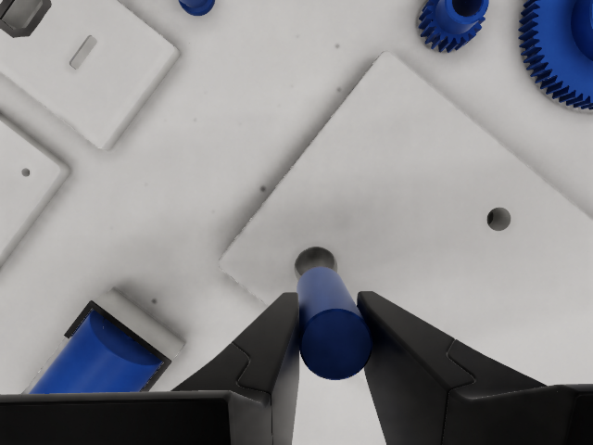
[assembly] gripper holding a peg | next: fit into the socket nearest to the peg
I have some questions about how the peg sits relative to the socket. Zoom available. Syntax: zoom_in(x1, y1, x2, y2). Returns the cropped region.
zoom_in(230, 200, 410, 380)
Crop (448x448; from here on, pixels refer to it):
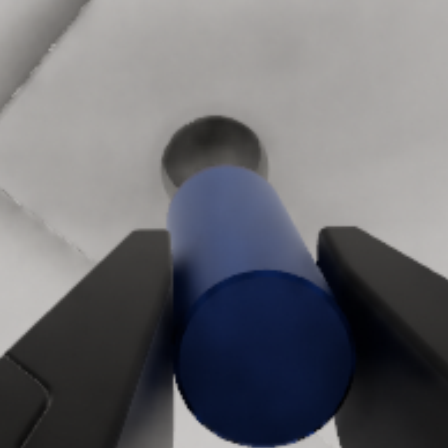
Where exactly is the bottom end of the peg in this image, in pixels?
(225,222)
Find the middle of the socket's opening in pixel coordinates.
(214,169)
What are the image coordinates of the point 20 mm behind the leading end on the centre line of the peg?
(237,263)
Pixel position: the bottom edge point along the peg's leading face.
(225,280)
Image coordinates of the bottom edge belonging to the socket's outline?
(214,222)
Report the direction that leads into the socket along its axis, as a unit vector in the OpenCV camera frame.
[0.01, -0.09, 1.00]
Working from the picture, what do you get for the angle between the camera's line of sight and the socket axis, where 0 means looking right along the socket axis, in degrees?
11
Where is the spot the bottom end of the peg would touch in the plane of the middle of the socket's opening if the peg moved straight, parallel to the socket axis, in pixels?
(218,188)
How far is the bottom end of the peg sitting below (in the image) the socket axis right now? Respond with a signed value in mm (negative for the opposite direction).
3.0
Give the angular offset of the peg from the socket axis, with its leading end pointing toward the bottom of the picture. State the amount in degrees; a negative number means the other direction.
1
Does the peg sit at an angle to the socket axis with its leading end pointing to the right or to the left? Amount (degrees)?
1 degree left
